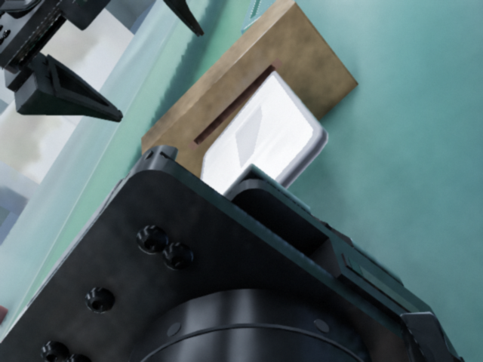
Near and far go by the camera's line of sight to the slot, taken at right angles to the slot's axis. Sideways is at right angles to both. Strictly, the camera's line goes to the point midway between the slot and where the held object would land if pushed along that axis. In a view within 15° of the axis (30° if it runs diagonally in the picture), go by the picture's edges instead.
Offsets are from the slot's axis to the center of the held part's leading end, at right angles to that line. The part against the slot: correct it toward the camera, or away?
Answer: toward the camera
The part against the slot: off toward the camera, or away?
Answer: away
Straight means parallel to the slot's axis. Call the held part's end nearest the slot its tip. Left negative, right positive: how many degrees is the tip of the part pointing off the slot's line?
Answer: 5°
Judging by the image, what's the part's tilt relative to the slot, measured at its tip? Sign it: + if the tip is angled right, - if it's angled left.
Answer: 5°
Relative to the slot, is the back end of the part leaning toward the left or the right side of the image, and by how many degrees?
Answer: Toward the left side, 5 degrees
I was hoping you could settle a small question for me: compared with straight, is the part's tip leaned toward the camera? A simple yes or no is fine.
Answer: No
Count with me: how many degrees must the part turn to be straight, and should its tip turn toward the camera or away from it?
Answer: 12 degrees, toward the camera.
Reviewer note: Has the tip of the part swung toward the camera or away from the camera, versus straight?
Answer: The tip has swung 12° away from the camera.
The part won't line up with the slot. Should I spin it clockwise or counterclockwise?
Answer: Spin it 7° clockwise.
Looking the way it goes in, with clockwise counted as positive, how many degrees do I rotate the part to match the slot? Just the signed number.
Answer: +7
